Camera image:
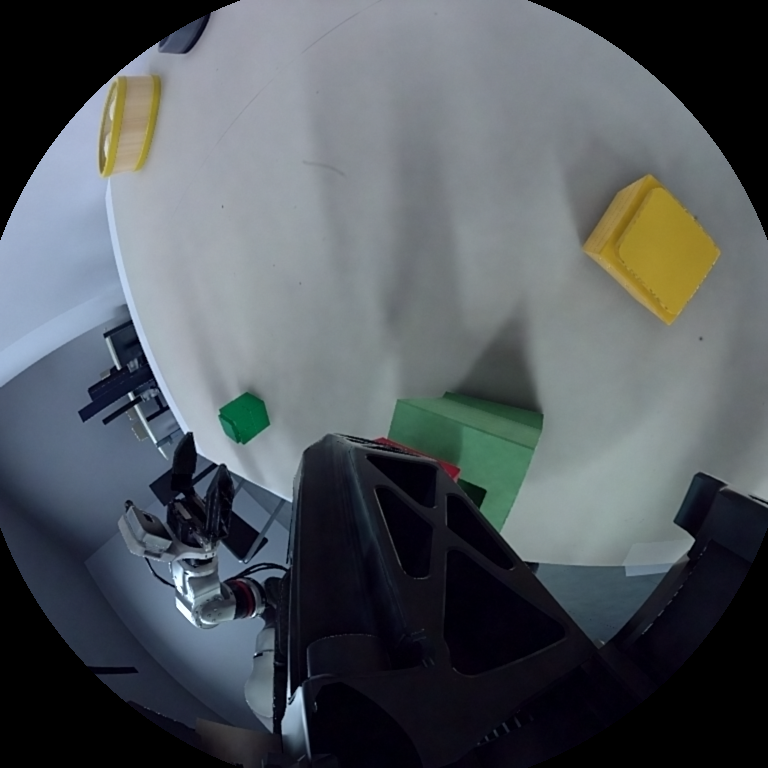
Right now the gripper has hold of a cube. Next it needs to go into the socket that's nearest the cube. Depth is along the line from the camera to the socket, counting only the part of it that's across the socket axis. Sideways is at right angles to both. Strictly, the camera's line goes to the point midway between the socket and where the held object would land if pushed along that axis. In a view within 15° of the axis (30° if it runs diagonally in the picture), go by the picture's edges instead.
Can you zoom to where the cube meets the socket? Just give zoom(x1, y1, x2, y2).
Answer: zoom(290, 330, 570, 610)
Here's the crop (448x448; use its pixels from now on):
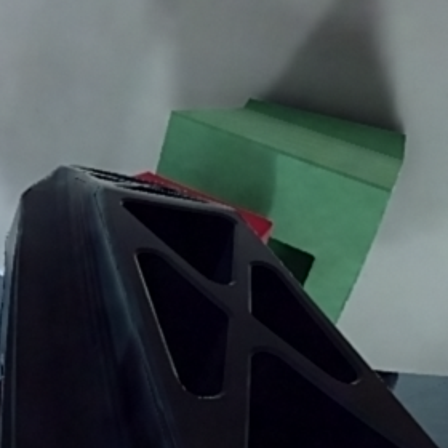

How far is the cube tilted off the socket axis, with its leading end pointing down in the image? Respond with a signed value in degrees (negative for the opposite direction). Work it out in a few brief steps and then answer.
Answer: Leading end at x=187, y=257
10 mm back along its center line: x=167, y=272
If it were straight, that would be at x=163, y=270
The difference has a component of 3.7 px down in the image
At about 4.65 px/mm, that's 3.7 / 4.65 = 0.8 mm
Its rear end leans asin(0.8 / 10) = 5° that way, so its leading end points up in the image
Final answer: -5

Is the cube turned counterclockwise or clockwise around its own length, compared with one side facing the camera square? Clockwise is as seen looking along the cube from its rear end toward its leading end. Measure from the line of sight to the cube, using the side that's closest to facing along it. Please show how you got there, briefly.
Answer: Across its leading end, its midline runs from x=130, y=229 to x=250, y=285
Square to the camera, that would run from x=146, y=203 to x=229, y=310
So it's rolled about 31° counterclockwise
Final answer: counterclockwise

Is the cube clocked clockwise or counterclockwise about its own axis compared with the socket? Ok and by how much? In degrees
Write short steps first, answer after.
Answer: Across its leading end, its midline runs from x=130, y=229 to x=250, y=285
Matched to the socket, that would run from x=130, y=230 to x=250, y=284
So it's rolled about 0°
Final answer: 0 degrees

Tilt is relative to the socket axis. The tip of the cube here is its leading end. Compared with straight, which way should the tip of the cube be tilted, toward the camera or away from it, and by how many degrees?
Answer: Toward the camera, 4°

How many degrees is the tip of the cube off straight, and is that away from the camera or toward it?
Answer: 4°, away from the camera

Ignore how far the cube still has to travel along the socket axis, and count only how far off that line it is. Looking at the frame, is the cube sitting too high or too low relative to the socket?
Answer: Too high

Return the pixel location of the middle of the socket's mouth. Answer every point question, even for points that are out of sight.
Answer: x=224, y=288

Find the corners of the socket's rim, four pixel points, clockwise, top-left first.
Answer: x=184, y=197, x=316, y=256, x=263, y=373, x=150, y=310

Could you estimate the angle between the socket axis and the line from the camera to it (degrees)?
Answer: 34 degrees

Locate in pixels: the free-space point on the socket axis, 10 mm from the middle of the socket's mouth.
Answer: x=205, y=304

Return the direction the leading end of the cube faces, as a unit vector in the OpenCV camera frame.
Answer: [0.48, 0.01, 0.88]

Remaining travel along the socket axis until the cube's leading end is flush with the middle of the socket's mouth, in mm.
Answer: 6.9 mm

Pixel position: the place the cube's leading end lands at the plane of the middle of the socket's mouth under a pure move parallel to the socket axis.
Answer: x=201, y=249
